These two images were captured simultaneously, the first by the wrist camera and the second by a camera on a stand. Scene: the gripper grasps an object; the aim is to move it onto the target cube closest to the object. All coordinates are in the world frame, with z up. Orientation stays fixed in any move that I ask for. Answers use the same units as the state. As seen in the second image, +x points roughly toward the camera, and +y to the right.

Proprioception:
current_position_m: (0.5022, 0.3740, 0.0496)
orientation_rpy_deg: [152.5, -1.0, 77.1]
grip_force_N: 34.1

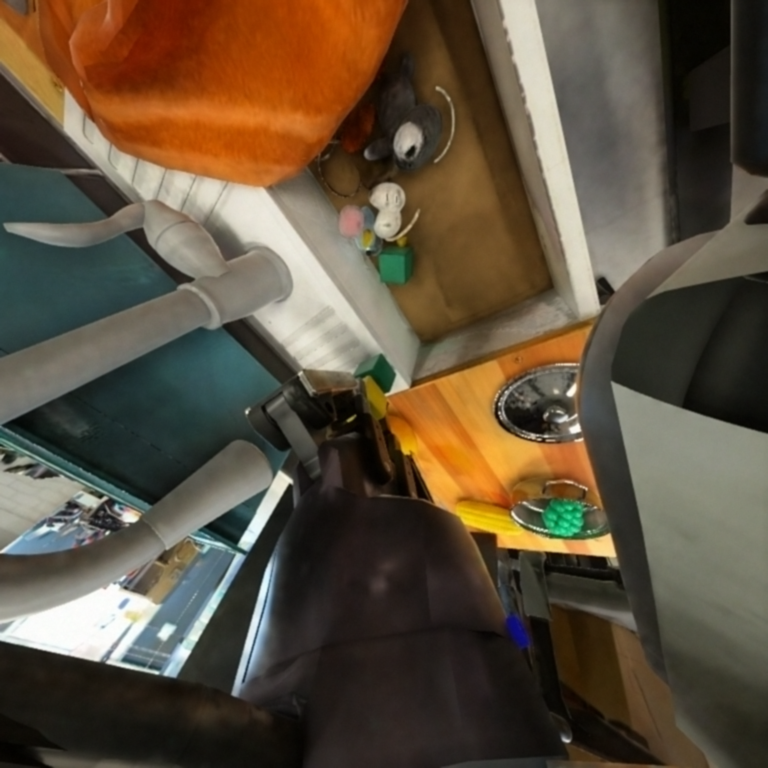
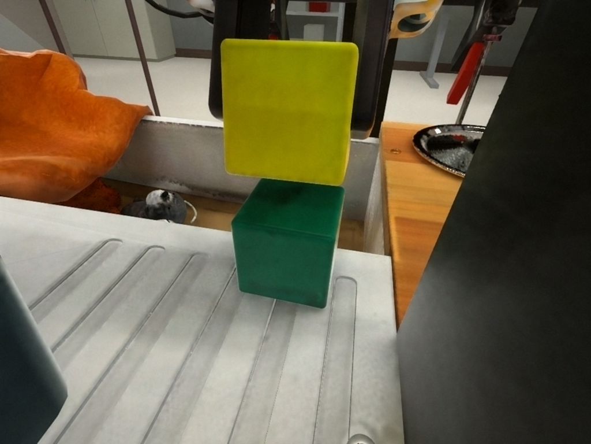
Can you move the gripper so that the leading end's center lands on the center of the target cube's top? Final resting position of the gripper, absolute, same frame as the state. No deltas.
(0.5022, 0.3741, 0.0388)
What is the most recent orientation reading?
[152.5, -1.0, 77.1]
